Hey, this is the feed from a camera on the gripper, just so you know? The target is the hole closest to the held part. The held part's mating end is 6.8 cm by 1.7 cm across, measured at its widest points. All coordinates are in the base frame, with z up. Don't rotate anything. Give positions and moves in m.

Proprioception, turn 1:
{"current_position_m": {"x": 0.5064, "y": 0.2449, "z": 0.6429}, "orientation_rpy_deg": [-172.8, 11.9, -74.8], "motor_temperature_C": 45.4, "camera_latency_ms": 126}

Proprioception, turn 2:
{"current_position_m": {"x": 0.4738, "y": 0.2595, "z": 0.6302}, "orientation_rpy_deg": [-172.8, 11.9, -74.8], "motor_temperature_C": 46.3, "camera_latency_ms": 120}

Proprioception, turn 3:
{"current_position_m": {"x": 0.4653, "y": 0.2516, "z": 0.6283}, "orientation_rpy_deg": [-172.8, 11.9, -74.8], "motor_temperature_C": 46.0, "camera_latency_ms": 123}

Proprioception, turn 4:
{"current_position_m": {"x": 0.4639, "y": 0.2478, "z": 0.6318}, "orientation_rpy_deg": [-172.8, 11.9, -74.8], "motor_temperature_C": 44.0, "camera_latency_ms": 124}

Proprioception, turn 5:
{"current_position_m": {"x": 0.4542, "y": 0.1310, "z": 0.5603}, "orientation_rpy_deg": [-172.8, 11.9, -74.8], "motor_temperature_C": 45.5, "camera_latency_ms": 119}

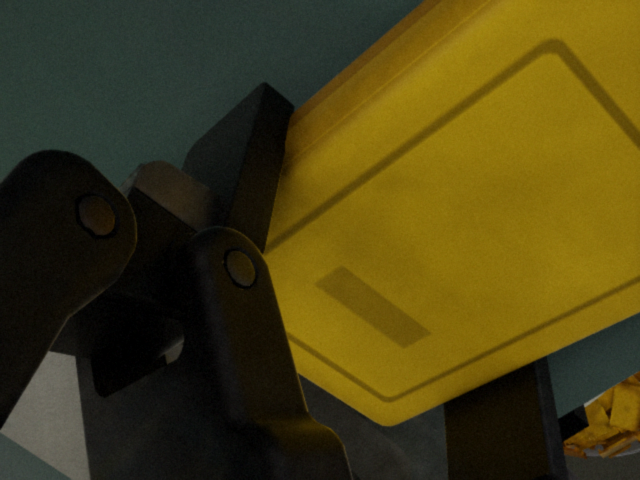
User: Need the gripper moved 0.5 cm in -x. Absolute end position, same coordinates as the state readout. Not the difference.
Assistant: {"x": 0.4492, "y": 0.1310, "z": 0.5603}
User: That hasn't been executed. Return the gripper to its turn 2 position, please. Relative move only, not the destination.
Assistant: {"x": 0.0196, "y": 0.1285, "z": 0.0699}
